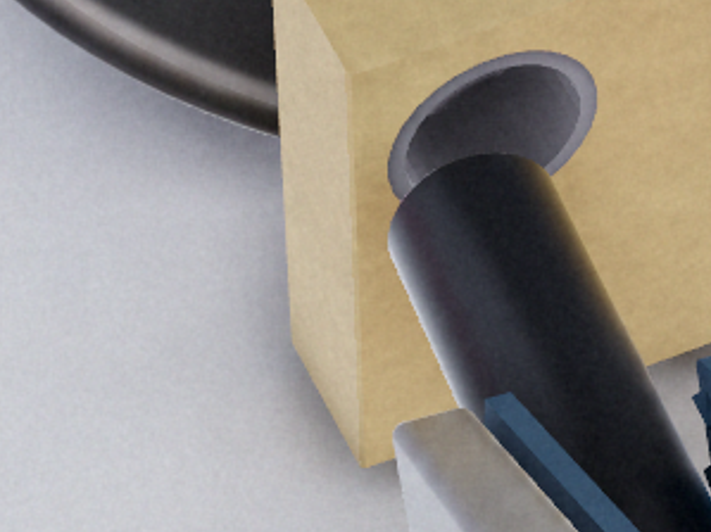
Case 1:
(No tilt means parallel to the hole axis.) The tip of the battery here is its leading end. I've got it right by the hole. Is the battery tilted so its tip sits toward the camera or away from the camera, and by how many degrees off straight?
Tip away from the camera, 8°
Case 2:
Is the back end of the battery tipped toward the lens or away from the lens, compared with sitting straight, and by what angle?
Toward the lens, 8°
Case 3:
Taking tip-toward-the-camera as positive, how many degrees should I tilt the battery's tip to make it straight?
8 degrees
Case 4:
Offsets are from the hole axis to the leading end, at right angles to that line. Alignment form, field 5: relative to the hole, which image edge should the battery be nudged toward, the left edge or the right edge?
Right edge
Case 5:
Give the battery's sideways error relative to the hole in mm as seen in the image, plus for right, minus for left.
-4.8 mm
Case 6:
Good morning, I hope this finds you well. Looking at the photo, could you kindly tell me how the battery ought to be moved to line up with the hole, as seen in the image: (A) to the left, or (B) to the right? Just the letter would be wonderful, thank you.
B
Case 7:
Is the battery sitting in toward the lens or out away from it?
in
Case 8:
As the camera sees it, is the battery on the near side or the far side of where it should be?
the near side
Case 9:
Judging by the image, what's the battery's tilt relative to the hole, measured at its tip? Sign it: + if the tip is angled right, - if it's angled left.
4°
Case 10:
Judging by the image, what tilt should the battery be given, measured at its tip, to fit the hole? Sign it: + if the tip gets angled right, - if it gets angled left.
-4°
